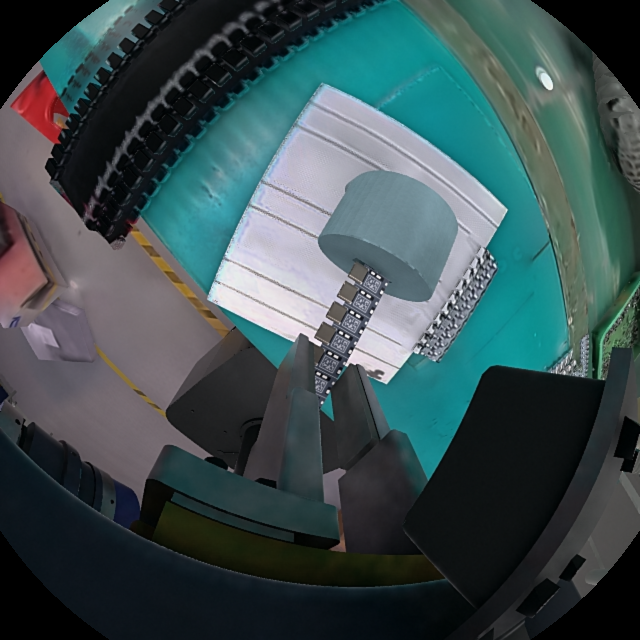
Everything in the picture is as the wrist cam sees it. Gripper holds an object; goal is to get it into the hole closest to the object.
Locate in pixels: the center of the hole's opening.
(373, 271)
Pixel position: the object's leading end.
(373, 270)
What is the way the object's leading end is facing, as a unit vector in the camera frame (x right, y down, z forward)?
[0.47, -0.88, 0.06]
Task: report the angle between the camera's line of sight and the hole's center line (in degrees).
72°
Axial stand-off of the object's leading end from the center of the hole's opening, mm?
1.6 mm
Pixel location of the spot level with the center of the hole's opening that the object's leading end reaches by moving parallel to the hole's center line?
(375, 267)
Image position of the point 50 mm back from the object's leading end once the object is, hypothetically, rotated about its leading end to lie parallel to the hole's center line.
(325, 362)
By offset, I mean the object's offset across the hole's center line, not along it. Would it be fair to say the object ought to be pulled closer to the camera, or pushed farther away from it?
pushed
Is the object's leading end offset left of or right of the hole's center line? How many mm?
Right, 0.1 mm
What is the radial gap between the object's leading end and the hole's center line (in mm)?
6.8 mm
